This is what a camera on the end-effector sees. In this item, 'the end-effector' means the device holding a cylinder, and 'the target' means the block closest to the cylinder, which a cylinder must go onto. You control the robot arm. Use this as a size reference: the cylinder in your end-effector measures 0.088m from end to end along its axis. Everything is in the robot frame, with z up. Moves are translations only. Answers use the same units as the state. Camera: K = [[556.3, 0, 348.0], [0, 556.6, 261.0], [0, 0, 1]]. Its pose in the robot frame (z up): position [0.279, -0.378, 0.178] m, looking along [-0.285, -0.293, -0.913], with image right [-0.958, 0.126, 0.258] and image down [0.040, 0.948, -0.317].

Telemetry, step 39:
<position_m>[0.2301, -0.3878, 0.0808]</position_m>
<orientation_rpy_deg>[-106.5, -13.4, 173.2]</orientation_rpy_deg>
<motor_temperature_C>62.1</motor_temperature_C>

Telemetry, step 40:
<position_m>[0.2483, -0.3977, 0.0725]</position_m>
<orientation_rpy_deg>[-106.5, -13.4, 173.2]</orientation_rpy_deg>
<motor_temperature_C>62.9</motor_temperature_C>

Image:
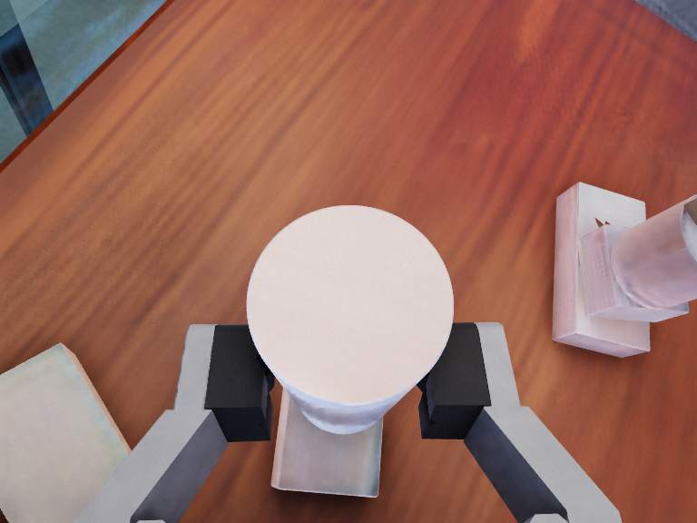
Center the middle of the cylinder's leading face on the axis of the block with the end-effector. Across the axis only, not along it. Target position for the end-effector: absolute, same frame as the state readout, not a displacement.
[0.2488, -0.3973, 0.0725]

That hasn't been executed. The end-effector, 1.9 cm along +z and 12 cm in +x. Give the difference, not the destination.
[0.1200, 0.0000, 0.0190]
